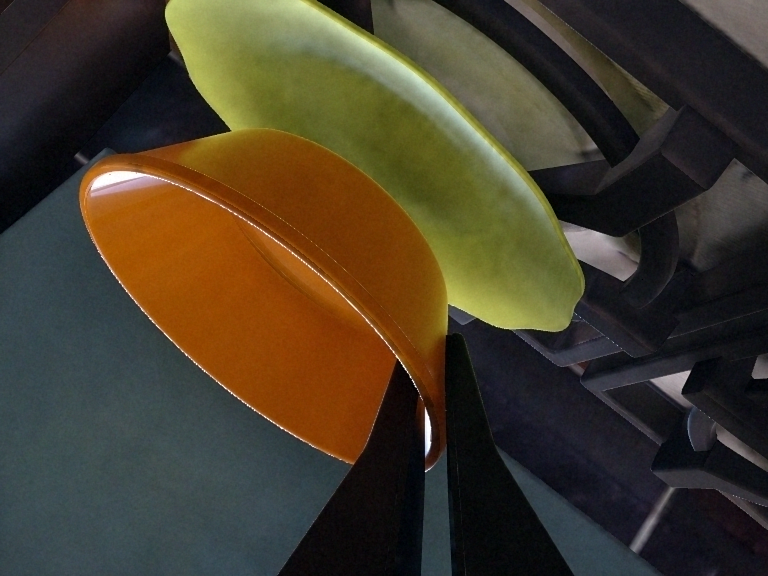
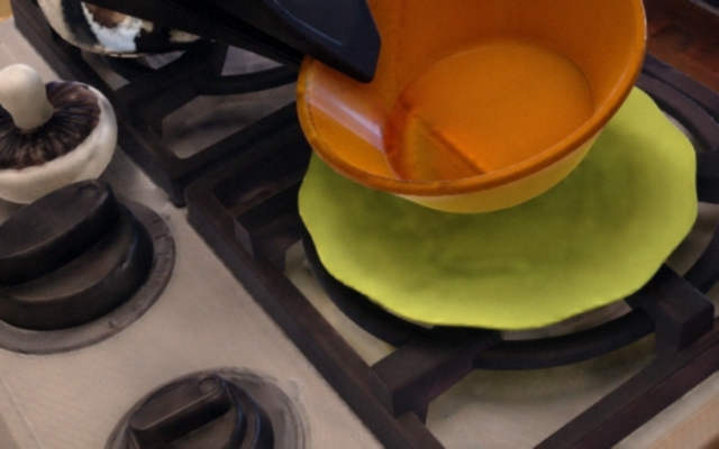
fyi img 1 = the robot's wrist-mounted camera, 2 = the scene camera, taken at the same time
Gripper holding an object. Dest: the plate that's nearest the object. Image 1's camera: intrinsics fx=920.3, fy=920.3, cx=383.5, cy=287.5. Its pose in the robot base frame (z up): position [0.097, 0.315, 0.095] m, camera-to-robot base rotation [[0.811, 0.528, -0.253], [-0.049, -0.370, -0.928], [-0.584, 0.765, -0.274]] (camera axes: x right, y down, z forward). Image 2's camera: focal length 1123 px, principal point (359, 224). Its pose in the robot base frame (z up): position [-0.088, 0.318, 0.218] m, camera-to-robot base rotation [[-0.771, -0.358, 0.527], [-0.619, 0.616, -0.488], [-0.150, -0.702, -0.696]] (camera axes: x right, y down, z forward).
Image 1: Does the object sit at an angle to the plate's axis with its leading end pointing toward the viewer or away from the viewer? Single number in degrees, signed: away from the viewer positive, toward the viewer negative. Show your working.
If it were straight, the object would be seen about 73° from end-on
It's seen about 63° from end-on
Its back end leans 73 - 63 = 10° toward the viewer, so its leading end points away from the viewer
Answer: 10

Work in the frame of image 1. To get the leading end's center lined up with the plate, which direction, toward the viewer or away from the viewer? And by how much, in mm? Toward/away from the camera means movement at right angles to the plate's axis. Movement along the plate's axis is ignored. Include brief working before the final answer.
Image 1: leading end at (333, 233), plate at (363, 173)
Image 2: leading end at (488, 126), plate at (508, 172)
Let g be the gap along the axis, d the offset away from image 1's camera, and s the offset to the right in image 1
s ≈ 2.9 mm
In image 1 it looks 12.6 mm out along the axis: 0.94 g + 0.35 d = 12.6
In image 2 it looks -4.0 mm across the axis (right is positive): 0.84 d - 0.55 s = -4.0
Solving: g = 14.5 mm, d = -2.9 mm
Answer: 2.9 mm away
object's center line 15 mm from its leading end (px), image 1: (288, 288)
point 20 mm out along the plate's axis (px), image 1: (303, 247)
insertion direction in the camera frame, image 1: [0.58, -0.76, 0.27]
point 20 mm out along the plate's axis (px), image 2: (503, 110)
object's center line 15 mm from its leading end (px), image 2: (474, 83)
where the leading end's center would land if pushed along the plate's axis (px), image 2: (492, 171)
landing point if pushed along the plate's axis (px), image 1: (377, 178)
